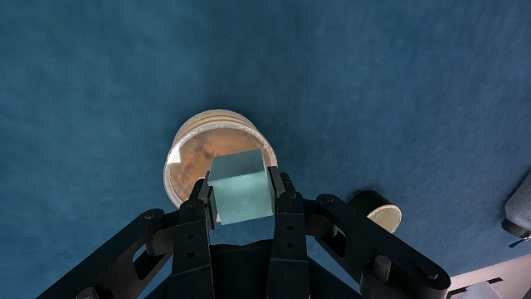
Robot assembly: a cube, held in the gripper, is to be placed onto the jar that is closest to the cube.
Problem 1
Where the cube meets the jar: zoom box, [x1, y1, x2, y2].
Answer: [120, 10, 360, 250]
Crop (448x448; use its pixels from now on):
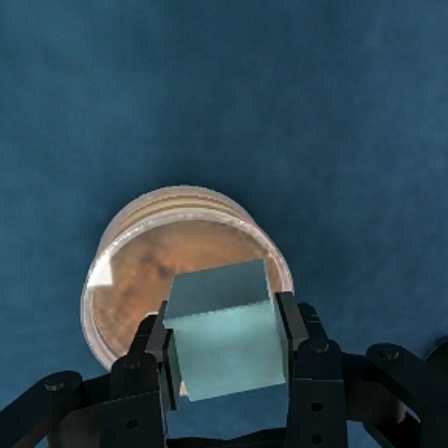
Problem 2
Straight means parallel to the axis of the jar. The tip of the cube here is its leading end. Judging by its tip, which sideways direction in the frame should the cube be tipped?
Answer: Left
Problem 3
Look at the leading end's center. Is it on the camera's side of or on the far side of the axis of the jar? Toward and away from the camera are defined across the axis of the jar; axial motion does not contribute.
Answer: camera's side
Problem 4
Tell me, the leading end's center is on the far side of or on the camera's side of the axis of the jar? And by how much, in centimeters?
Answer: 0.43 cm to the camera's side
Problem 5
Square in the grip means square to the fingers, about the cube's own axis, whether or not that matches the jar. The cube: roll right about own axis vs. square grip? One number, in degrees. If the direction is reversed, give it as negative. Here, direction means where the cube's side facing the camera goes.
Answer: -8
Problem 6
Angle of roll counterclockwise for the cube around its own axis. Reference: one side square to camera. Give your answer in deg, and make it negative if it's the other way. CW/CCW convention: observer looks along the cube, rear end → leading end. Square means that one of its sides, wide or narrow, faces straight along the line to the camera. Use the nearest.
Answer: 12
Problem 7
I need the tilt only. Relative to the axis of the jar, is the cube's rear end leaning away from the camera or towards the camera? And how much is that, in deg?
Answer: 2 degrees away
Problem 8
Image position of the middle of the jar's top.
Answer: [194, 313]
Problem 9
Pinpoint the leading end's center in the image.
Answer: [227, 304]
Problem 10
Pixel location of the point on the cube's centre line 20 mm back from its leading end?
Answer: [228, 334]
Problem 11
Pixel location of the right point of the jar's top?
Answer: [293, 284]
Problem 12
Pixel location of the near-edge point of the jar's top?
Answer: [165, 215]
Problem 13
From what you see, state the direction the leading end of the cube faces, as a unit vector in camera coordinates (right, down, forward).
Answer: [-0.10, -0.45, 0.89]
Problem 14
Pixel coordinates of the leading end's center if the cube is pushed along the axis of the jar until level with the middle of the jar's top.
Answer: [224, 295]
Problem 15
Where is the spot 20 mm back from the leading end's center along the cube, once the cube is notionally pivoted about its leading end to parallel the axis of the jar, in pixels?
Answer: [237, 331]
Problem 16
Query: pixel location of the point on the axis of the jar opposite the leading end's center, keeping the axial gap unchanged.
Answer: [196, 323]
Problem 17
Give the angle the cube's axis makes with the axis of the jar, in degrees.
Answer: 10
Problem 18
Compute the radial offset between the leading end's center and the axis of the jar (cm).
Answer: 1.46
